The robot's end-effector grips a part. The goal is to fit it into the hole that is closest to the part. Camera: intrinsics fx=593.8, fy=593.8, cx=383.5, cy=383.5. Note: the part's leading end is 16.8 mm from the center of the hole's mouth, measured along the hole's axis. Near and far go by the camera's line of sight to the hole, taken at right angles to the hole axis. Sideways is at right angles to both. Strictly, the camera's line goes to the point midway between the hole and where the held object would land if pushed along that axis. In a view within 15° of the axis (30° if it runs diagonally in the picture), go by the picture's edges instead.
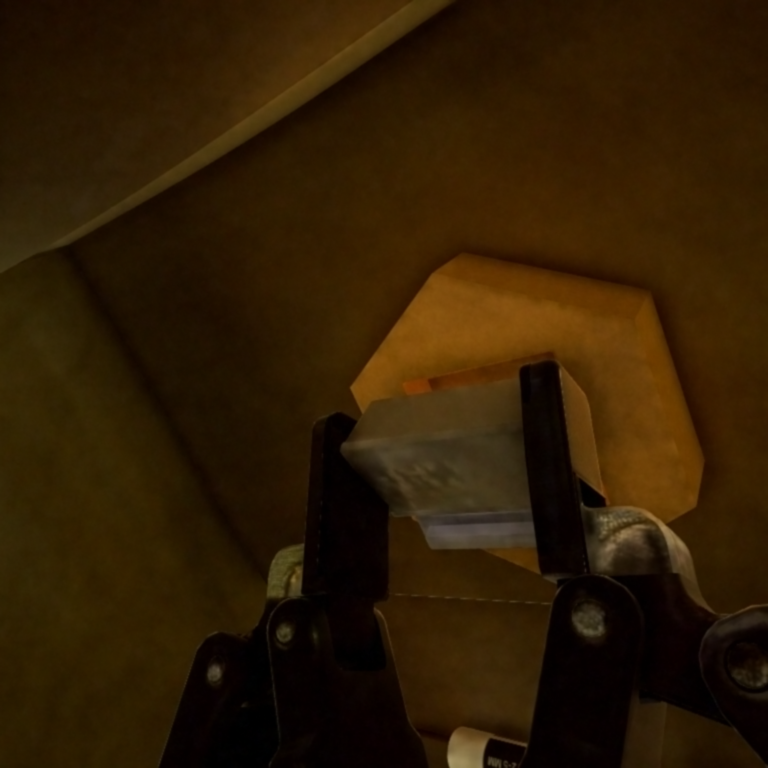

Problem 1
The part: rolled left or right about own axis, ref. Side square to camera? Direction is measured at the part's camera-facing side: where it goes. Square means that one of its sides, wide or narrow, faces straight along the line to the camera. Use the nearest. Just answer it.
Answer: left

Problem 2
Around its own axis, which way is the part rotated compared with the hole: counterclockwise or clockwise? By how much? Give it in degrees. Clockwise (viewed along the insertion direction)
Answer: clockwise, 6°

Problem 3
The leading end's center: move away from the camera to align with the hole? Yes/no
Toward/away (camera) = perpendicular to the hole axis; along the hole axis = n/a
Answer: yes

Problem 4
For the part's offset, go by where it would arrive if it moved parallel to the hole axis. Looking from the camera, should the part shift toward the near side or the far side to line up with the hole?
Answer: Far side

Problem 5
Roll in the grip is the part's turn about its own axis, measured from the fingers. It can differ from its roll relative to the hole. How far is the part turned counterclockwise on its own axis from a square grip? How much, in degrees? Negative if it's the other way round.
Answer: -6
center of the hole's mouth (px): (500, 440)
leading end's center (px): (482, 460)
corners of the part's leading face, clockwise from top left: (369, 399), (551, 370), (596, 522), (429, 529)
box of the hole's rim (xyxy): [401, 349, 610, 512]
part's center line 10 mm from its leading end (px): (472, 489)
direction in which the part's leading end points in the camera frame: [0.33, -0.53, 0.78]
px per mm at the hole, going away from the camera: 3.0
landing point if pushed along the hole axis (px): (506, 425)
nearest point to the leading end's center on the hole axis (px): (475, 476)
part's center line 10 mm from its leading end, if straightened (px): (465, 484)
